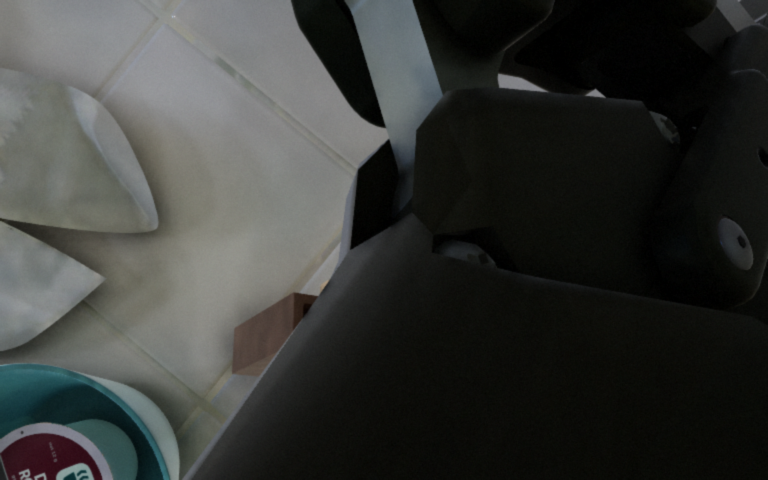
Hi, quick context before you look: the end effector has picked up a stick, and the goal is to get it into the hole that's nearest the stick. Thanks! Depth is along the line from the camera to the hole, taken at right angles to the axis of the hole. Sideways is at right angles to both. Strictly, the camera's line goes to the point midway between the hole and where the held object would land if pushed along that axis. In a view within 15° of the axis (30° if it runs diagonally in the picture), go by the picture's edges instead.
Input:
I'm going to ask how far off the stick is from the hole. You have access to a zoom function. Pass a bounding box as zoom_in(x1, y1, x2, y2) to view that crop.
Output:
zoom_in(240, 240, 350, 350)
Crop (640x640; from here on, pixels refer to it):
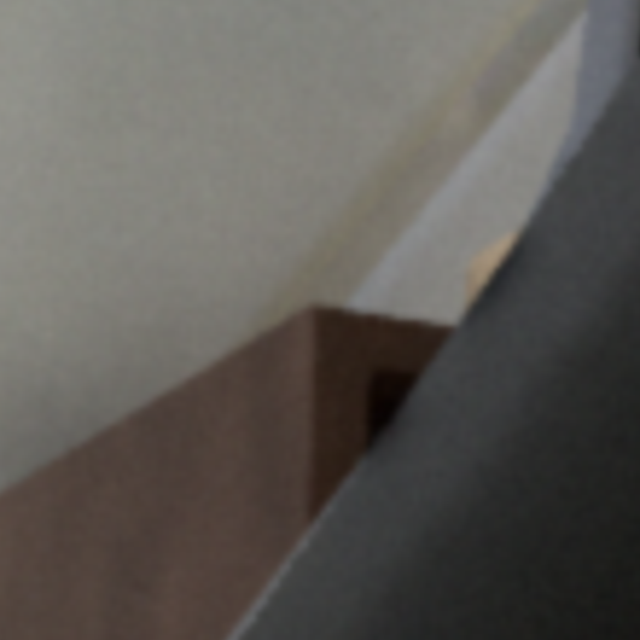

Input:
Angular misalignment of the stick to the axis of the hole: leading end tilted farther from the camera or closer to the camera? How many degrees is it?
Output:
Hard to tell from this view: somewhere between 37° closer and 4° closer. I'd look again from closer, or from another side.

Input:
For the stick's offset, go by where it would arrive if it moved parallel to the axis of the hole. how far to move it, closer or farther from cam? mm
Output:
closer, 4.6 mm

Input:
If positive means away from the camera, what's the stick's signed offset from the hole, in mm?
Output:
+4.6 mm

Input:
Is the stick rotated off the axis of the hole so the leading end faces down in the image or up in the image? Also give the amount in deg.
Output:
Unclear from this view: somewhere between 18° up and 15° down. I'd look again from closer, or from another side.

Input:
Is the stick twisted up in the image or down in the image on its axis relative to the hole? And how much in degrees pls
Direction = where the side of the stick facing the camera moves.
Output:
up, 5°
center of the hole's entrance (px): (397, 433)
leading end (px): (474, 298)
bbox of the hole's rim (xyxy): [365, 366, 429, 500]
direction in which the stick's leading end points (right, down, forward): [-0.61, 0.36, 0.71]
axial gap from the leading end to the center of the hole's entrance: 7.0 mm
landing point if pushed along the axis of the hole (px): (419, 329)
